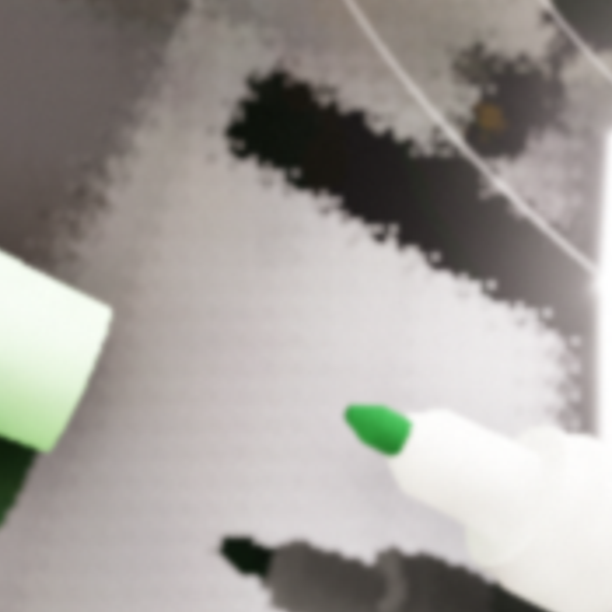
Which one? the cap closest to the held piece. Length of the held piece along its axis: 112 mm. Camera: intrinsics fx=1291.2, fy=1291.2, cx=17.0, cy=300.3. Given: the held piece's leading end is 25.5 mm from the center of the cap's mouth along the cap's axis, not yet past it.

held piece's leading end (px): (346, 411)
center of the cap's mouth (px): (78, 380)
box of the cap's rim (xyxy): [49, 315, 108, 445]
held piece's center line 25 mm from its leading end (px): (564, 521)
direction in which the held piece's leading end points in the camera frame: [-0.89, -0.45, -0.07]
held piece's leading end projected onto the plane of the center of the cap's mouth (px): (113, 306)
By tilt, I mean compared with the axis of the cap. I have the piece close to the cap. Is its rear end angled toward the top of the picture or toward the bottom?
Bottom
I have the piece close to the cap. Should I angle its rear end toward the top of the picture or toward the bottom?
Top
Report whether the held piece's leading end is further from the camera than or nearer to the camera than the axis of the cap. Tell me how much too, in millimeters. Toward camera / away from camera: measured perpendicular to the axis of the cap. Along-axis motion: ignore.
Hard to tell from this view: probably between 10.0 mm nearer and 6.0 mm further. A closer look or another angle would help.
